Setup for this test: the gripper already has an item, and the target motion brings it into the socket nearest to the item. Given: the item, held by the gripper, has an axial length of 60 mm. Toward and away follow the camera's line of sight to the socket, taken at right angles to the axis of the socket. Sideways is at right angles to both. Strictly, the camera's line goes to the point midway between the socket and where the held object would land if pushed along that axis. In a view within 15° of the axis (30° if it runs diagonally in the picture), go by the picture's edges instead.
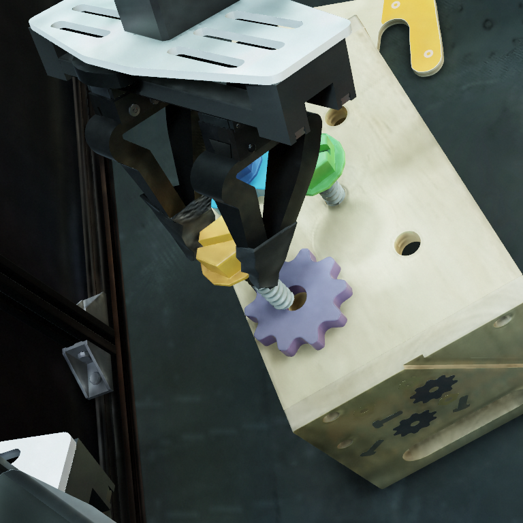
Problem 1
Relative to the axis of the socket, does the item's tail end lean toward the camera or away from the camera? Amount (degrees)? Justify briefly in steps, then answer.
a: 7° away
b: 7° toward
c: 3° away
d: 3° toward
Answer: Leading end at x=284, y=300
50 mm back along its center line: x=231, y=248
If it were straight, that would be at x=238, y=256
The difference has a component of 10.5 px away from the camera
At about 1.77 px/mm, that's 10.5 / 1.77 = 5.9 mm
Its tail end leans asin(5.9 / 50) = 7° that way, so its leading end points toward the camera
So: a
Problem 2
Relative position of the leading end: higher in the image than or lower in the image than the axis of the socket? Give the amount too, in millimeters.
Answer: Lower, 3.9 mm
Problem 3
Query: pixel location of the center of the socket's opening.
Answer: x=293, y=297
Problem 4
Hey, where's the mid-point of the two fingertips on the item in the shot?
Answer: x=236, y=272
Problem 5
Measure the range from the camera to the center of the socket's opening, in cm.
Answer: 45.6 cm
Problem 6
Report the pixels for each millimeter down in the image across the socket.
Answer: 2.1
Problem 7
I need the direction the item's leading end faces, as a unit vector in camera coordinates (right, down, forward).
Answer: [0.49, 0.49, 0.72]
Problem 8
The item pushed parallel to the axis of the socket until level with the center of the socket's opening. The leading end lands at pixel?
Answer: x=286, y=301
